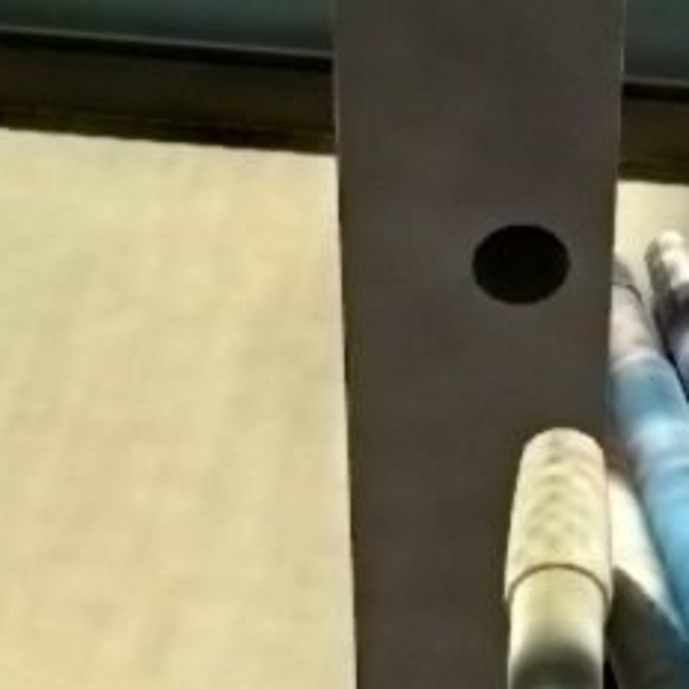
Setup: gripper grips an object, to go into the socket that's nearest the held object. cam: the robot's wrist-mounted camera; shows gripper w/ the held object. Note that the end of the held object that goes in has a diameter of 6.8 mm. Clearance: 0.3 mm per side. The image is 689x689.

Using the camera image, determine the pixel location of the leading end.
(563, 458)
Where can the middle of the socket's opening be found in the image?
(520, 265)
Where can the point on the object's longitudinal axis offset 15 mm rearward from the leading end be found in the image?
(558, 601)
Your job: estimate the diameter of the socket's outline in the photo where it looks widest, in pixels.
99 px
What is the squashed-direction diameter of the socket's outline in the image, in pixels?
80 px
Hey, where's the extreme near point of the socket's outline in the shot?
(516, 223)
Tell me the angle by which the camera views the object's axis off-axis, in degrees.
37°
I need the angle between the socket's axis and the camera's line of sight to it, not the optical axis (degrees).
37°
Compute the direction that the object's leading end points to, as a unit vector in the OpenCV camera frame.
[-0.01, -0.73, 0.69]
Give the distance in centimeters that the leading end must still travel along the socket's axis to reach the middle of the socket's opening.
3.10 cm
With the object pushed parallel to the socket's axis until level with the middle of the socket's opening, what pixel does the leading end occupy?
(535, 180)
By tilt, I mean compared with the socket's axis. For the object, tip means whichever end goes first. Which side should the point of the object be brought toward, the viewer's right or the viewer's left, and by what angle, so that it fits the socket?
The viewer's left, 5°
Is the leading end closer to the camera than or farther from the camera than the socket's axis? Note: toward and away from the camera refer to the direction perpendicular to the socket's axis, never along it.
Closer
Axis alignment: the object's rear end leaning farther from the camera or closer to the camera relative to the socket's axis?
Closer
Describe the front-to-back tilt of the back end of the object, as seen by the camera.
Leaning toward the camera
